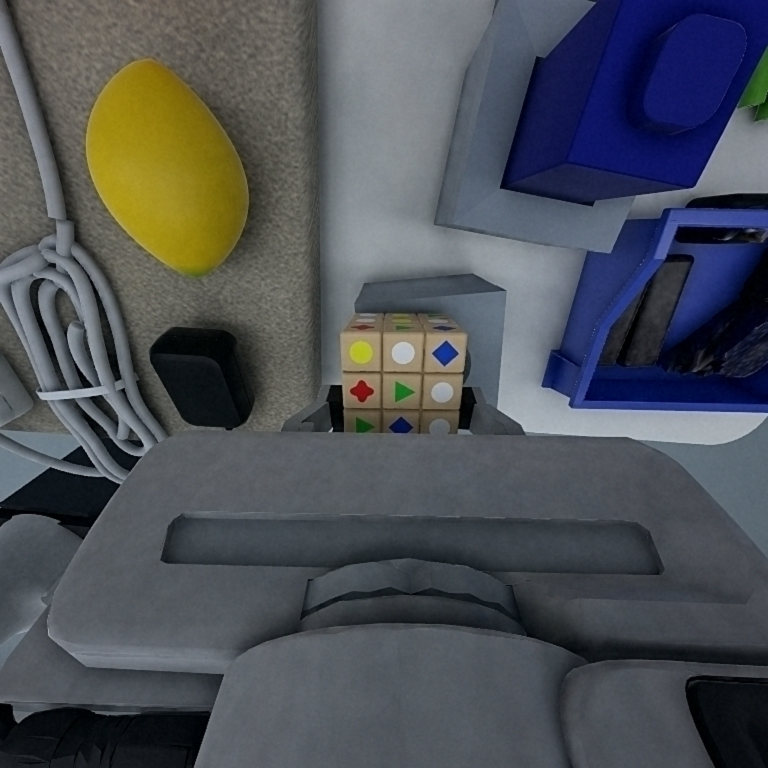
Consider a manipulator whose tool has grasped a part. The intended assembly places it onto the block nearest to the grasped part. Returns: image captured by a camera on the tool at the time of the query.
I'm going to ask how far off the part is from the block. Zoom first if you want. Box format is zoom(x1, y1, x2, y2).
zoom(170, 120, 530, 480)
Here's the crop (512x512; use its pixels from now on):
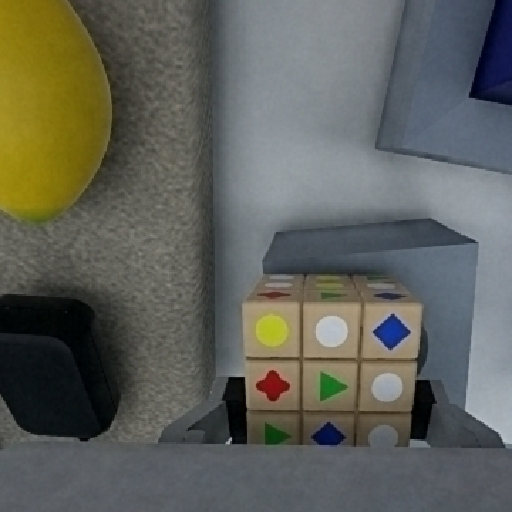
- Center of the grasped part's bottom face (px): (326, 338)
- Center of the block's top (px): (371, 351)
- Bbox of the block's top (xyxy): [261, 242, 480, 439]
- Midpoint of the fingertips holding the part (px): (327, 389)
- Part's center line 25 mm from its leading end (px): (327, 356)
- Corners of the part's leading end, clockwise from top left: (261, 273), (394, 275), (384, 397), (264, 395)
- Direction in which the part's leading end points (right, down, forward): [0.02, -0.36, 0.93]
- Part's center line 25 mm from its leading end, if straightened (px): (328, 361)
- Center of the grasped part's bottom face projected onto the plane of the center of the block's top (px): (325, 335)
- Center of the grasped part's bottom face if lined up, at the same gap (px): (372, 355)
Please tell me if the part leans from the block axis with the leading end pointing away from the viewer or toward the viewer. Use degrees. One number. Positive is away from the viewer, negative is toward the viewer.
+5
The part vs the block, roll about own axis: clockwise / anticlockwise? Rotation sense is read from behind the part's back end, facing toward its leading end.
Clockwise
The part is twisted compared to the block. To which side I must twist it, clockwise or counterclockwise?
Counterclockwise
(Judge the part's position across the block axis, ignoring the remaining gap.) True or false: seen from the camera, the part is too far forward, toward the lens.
True
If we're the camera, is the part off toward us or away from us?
toward us
